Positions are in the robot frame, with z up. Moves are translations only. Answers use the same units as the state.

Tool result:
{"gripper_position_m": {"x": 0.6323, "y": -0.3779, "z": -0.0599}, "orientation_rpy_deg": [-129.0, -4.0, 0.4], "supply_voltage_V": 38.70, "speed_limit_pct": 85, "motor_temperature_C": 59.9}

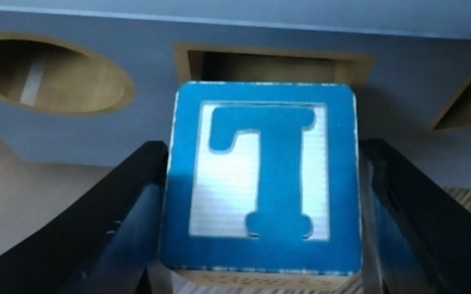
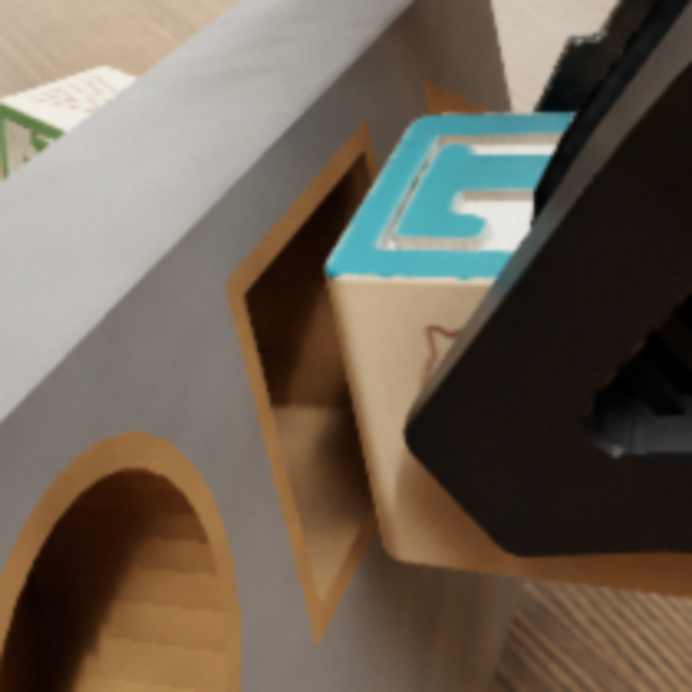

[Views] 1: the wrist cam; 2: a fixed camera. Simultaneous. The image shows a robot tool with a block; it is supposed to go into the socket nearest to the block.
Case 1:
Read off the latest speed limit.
85%
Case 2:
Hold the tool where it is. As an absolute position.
{"x": 0.6323, "y": -0.3779, "z": -0.0599}
